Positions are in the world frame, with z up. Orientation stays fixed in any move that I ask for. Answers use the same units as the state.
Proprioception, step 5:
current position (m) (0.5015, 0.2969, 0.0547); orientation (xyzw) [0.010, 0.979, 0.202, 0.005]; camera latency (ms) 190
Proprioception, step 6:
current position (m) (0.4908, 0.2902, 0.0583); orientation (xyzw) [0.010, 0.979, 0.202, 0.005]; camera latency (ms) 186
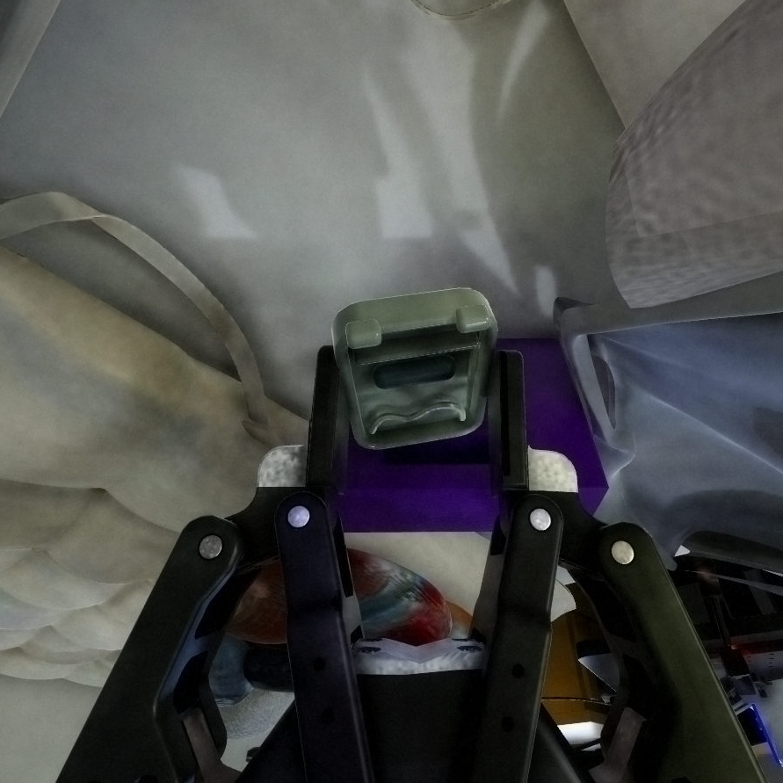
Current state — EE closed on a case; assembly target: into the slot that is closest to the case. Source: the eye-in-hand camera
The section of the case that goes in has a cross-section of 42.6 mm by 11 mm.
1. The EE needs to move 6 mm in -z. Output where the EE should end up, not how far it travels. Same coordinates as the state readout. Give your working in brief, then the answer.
Now at (0.4908, 0.2902, 0.0583)
Move by (0.0000, 0.0000, -0.0060)
x: 0.4908 + 0.0000 = 0.4908
y: 0.2902 + 0.0000 = 0.2902
z: 0.0583 - 0.0060 = 0.0523
Answer: (0.4908, 0.2902, 0.0523)
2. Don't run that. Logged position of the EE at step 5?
(0.5015, 0.2969, 0.0547)
